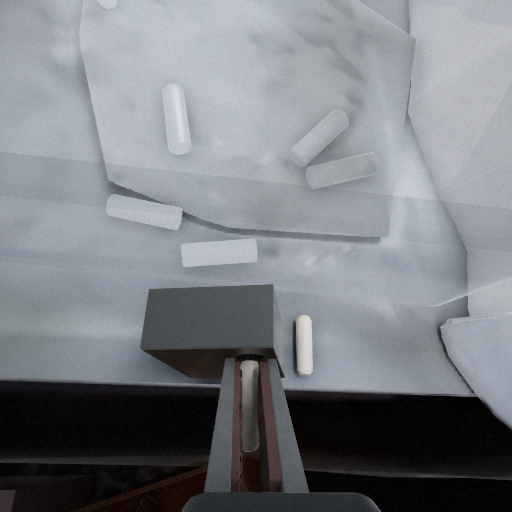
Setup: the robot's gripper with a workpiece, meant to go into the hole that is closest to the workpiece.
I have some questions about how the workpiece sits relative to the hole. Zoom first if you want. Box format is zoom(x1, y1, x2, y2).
zoom(170, 330, 310, 470)
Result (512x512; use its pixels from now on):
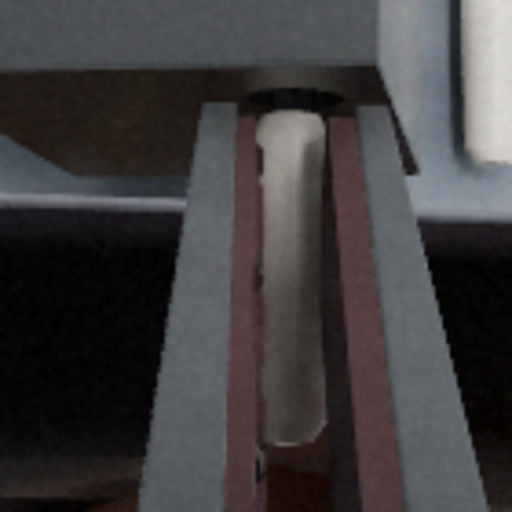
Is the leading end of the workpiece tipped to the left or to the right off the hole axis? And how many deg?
0 degrees
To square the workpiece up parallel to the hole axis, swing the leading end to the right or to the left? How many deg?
0 degrees
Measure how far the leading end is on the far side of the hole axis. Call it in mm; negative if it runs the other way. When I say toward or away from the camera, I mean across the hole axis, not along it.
2
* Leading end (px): [290, 113]
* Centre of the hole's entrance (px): [295, 99]
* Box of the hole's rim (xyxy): [245, 87, 344, 109]
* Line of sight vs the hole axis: 78 degrees
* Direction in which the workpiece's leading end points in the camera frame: [0.01, -0.89, 0.46]
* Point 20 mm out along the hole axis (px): [291, 292]
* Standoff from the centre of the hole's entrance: 1 mm
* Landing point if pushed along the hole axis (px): [290, 102]
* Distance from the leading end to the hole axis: 2 mm
